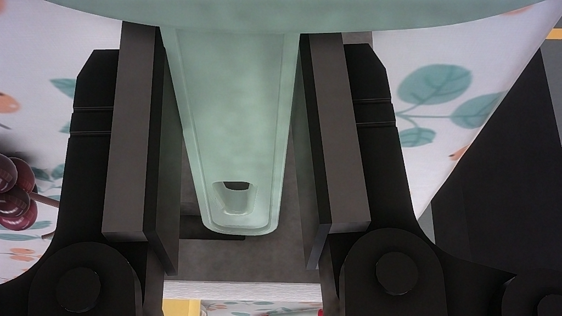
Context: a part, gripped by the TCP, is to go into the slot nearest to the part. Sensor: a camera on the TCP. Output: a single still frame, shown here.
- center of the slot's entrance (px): [205, 220]
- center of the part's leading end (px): [241, 221]
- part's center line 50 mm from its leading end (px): [242, 111]
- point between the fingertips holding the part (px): [235, 78]
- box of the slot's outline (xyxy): [163, 201, 246, 240]
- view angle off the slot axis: 17 degrees
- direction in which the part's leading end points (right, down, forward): [-0.07, 0.50, 0.86]

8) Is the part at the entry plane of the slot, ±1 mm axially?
yes
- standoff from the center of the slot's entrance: 0.5 mm
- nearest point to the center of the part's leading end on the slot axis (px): [205, 220]
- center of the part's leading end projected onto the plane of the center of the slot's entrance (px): [241, 222]

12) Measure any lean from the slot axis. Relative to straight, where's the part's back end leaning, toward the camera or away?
It's leaning away from the camera.

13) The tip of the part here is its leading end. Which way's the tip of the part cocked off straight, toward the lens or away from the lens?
Toward

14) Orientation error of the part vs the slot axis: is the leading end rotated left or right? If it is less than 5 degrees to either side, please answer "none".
none

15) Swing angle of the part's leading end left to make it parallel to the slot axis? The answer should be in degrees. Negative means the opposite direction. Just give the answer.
-1

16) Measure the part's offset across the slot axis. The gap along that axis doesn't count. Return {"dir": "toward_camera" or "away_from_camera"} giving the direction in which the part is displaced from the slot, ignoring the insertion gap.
{"dir": "toward_camera"}
